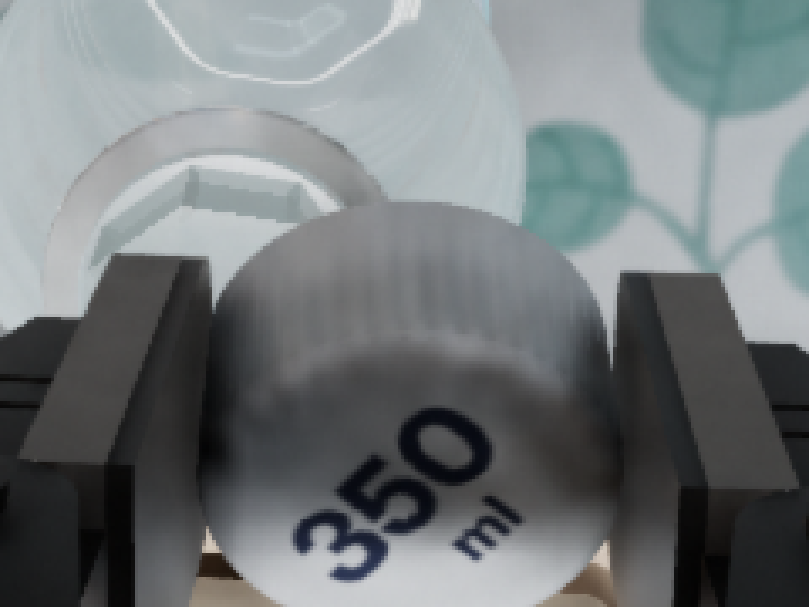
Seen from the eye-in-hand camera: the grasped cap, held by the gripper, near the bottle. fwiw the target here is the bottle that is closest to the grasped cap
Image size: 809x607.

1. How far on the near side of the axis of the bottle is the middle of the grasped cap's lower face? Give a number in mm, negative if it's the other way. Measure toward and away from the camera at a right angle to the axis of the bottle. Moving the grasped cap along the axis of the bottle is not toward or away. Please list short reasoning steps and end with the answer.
Leading end at [405, 354], bottle at [218, 347]
Gap along the axis ≈ 15.0 mm
Pushed straight on, it lands at [400, 284]
Its miss has a component of 69.7 px to the near side
Scale that way ≈ 11.69 px/mm
Offset = 69.7 / 11.69 = 6.0 mm
Answer: 6.0
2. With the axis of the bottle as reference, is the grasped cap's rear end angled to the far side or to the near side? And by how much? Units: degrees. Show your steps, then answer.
Leading end at [405, 354]
10 mm back along its center line: [409, 453]
If it were straight, that would be at [409, 408]
The difference has a component of 48.9 px to the far side
At about 13.39 px/mm, that's 48.9 / 13.39 = 3.7 mm
Its rear end leans asin(3.7 / 10) = 22° that way, so its leading end points to the near side
Answer: 22 deg to the far side
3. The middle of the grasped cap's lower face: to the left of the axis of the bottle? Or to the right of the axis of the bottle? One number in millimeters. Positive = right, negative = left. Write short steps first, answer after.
Leading end at [405, 354], bottle at [218, 347]
Gap along the axis ≈ 15.0 mm
Pushed straight on, it lands at [400, 284]
Its miss has a component of 179.2 px right
Scale that way ≈ 12.38 px/mm
Offset = 179.2 / 12.38 = 14.5 mm
Answer: 14.5
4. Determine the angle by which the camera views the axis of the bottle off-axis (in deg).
22
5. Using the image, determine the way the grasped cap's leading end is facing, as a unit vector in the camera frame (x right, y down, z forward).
[0.00, -0.56, 0.83]
